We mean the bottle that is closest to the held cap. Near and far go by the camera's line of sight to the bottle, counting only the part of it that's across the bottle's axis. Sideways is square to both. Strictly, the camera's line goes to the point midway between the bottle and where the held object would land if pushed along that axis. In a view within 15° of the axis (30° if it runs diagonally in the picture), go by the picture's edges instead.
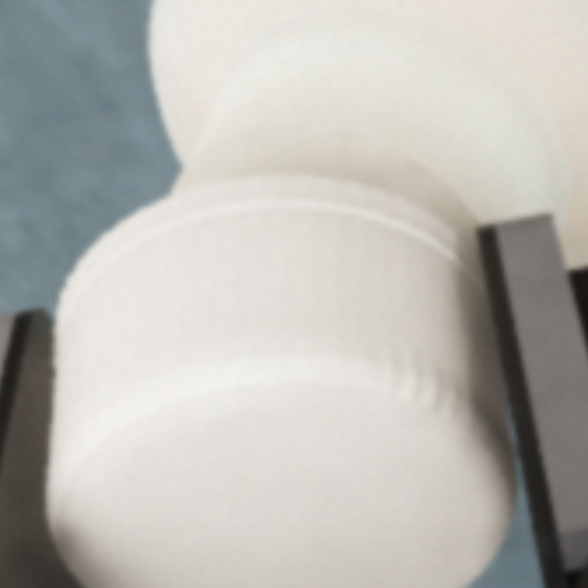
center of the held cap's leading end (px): [278, 334]
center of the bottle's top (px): [329, 273]
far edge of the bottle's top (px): [272, 383]
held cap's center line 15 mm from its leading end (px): [283, 469]
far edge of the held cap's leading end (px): [213, 465]
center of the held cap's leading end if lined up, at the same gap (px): [295, 340]
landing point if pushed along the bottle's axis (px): [312, 268]
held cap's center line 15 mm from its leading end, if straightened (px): [217, 449]
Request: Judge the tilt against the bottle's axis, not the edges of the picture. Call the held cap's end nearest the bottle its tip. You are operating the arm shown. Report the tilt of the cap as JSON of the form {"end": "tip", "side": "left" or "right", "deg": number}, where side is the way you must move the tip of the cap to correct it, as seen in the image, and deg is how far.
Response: {"end": "tip", "side": "right", "deg": 22}
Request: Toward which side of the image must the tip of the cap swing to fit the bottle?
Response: Right
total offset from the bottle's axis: 1.7 mm
